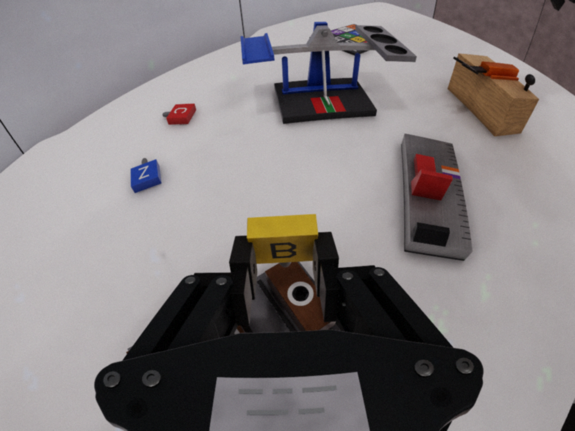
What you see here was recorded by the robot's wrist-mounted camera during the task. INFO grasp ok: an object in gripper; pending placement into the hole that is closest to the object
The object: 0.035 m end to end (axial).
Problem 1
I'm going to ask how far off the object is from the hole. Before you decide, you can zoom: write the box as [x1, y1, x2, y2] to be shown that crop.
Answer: [220, 210, 340, 330]
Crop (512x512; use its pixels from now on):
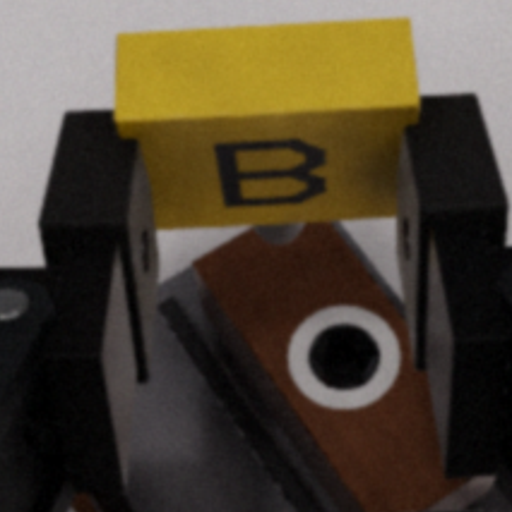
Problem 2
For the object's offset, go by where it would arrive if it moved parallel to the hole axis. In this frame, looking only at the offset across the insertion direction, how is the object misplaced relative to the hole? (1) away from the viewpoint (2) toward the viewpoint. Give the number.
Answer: 1
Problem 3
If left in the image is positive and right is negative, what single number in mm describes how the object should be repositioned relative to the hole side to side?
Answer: -7.1 mm
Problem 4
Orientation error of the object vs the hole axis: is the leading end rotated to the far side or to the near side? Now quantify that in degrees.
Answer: 3° to the far side
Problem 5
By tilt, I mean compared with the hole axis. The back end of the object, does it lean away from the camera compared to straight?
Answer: No
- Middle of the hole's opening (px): (344, 357)
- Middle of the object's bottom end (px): (278, 227)
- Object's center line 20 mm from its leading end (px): (271, 145)
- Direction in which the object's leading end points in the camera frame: [0.03, 0.54, 0.84]
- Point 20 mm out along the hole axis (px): (346, 295)
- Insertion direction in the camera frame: [0.03, 0.58, 0.82]
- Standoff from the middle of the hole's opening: 24.3 mm
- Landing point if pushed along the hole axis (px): (285, 310)
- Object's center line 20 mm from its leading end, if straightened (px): (271, 136)
